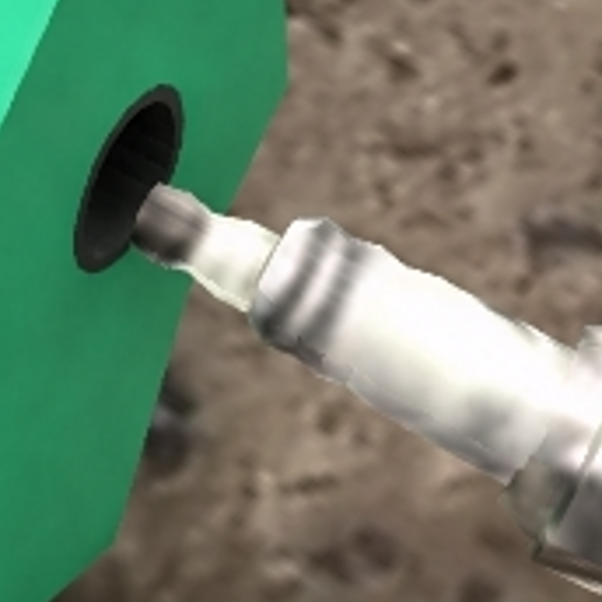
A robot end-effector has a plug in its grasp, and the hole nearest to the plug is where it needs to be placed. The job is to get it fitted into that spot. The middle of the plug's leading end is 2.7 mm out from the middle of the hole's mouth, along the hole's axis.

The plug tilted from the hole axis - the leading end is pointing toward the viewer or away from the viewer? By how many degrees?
Toward, 10°
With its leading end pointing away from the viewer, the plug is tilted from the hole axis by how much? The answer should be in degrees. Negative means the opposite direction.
-10
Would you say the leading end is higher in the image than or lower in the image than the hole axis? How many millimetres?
Lower, 1.8 mm
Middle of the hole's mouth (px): (130, 180)
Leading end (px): (145, 215)
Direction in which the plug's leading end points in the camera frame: [-0.89, -0.45, -0.03]
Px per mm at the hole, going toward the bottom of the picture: 12.9
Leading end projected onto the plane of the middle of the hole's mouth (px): (116, 199)
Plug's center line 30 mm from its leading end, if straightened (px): (481, 395)
